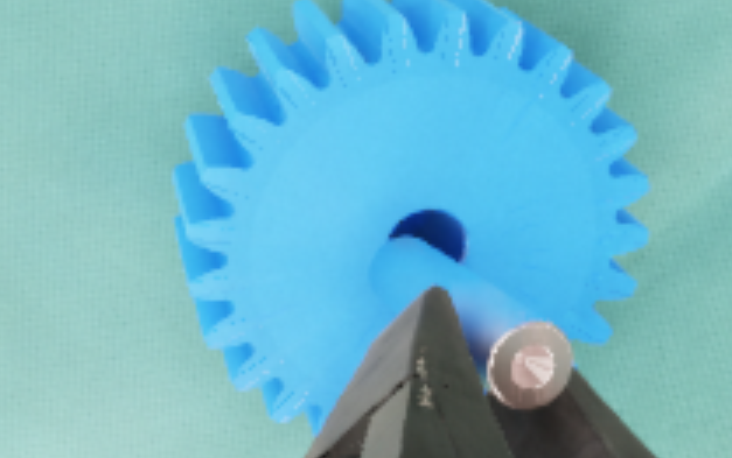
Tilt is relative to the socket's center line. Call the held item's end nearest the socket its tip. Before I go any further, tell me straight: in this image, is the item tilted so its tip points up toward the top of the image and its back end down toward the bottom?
No
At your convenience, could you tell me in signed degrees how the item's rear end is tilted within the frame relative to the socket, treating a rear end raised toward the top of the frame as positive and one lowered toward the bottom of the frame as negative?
+9°
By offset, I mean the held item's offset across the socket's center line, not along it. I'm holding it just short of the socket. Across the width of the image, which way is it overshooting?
To the left.
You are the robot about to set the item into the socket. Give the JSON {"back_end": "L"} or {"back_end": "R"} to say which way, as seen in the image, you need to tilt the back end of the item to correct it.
{"back_end": "L"}
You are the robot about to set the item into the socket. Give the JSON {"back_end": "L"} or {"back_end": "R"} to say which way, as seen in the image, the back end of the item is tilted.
{"back_end": "R"}
